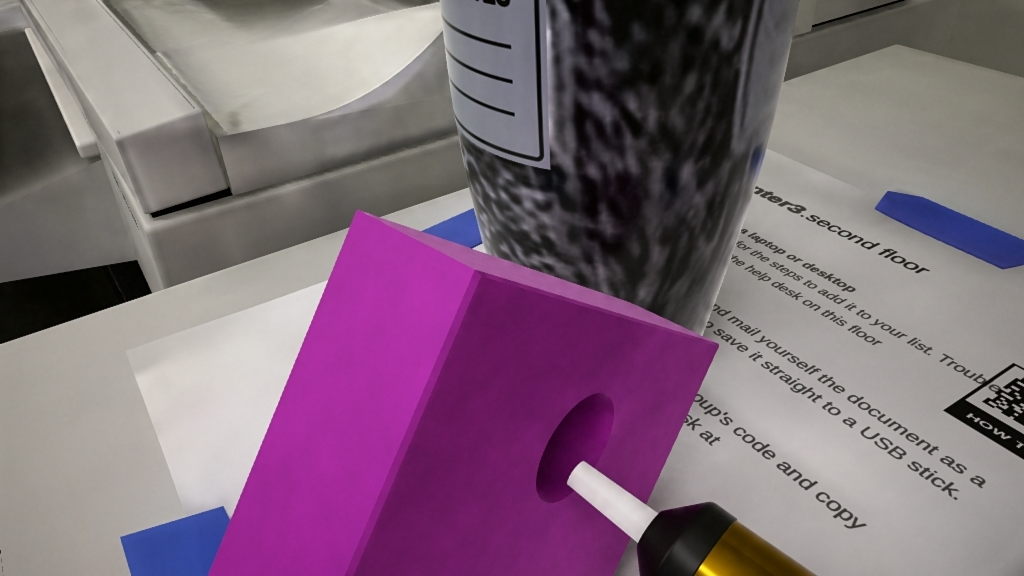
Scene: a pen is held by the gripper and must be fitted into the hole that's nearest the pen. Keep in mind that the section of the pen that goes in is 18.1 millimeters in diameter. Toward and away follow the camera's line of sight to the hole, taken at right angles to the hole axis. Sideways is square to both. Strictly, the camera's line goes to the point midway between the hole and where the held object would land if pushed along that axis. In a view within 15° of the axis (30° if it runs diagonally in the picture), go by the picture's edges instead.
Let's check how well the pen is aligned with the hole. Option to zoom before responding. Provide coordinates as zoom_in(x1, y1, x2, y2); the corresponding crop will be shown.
zoom_in(400, 226, 750, 576)
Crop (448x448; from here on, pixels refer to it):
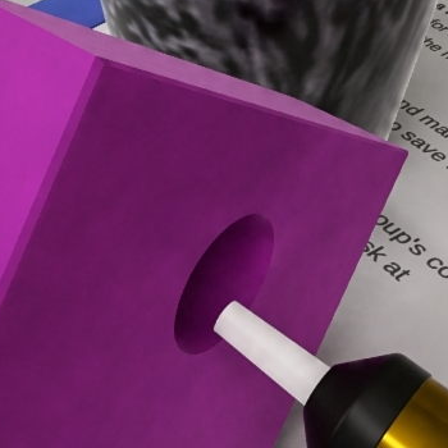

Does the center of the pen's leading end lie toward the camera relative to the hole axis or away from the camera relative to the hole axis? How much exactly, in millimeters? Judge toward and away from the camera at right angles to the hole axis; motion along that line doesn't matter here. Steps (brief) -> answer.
Leading end at (225, 316), hole at (226, 284)
Gap along the axis ≈ 3.1 mm
Pushed straight in, it lands at (207, 304)
Its miss has a component of 6.1 px toward the camera
Scale that way ≈ 3.21 px/mm
Offset = 6.1 / 3.21 = 1.9 mm
=> toward, 1.9 mm

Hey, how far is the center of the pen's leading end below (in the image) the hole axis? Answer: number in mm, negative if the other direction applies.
3.6

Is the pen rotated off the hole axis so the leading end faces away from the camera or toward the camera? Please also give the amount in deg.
toward, 9°
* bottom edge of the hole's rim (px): (184, 353)
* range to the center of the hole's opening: 13.5 cm
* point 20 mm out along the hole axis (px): (352, 363)
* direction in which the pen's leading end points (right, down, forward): [-0.75, -0.49, 0.45]
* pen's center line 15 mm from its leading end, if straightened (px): (320, 378)
